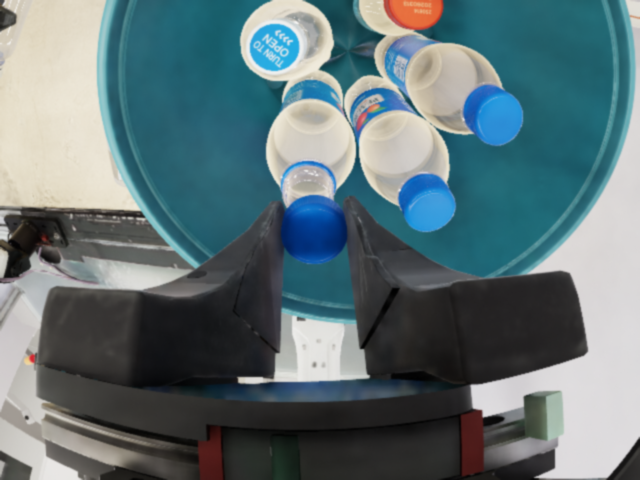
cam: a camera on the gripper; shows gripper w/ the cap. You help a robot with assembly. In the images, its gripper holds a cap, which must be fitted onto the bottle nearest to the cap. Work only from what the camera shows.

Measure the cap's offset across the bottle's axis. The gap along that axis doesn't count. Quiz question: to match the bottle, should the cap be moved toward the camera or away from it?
Toward it
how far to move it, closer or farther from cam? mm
closer, 2 mm
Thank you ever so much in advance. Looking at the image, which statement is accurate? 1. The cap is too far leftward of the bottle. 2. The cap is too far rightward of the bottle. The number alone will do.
2
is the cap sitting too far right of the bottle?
yes
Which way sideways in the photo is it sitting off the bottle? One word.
right
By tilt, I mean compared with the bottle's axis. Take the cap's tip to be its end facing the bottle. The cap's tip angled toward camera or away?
away
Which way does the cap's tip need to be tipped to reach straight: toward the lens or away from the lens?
Toward the lens, by 13.7°.
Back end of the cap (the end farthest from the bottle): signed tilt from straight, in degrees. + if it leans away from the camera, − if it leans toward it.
-13.7°
